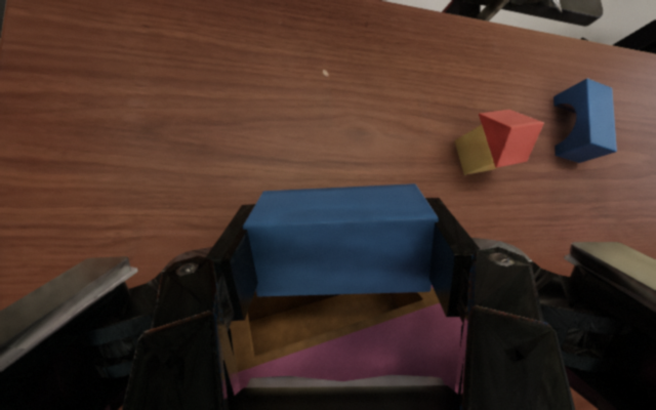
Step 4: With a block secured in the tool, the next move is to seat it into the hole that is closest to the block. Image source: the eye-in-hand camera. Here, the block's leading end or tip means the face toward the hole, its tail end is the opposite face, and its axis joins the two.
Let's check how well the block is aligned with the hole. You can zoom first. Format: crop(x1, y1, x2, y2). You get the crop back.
crop(150, 50, 510, 410)
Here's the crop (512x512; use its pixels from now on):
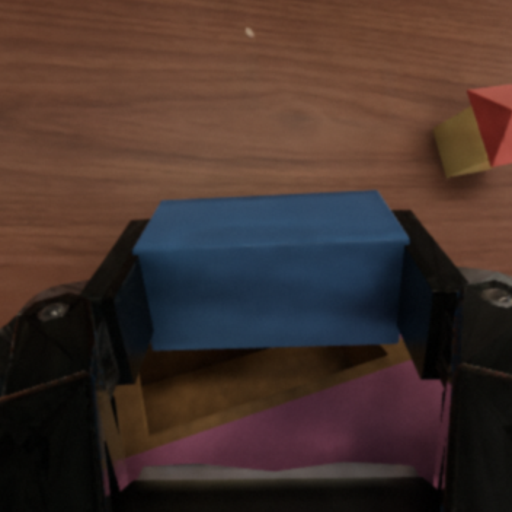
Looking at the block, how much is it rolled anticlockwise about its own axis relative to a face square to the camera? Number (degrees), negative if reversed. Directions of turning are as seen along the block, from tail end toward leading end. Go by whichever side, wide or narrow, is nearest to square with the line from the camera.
-1
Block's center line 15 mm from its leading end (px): (270, 264)
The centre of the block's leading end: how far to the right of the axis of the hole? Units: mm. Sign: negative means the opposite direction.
5
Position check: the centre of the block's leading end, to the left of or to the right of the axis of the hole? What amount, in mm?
Right, 5 mm
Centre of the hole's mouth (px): (255, 348)
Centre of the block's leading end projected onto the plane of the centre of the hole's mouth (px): (274, 342)
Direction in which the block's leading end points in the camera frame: [0.06, 0.90, 0.42]
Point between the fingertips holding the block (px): (270, 240)
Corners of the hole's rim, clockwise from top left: (131, 342), (327, 290), (389, 354), (146, 436)
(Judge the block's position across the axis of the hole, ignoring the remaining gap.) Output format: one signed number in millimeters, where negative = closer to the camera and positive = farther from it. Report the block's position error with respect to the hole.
2
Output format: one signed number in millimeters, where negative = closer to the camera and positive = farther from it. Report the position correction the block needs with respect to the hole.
-2
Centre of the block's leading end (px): (272, 311)
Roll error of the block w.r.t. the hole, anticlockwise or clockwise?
Clockwise
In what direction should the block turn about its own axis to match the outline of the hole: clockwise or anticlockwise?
Anticlockwise
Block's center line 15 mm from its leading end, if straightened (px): (271, 263)
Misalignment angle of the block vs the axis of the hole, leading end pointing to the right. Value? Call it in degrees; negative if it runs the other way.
0
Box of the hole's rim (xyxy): [131, 290, 389, 436]
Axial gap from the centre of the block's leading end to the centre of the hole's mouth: 11 mm
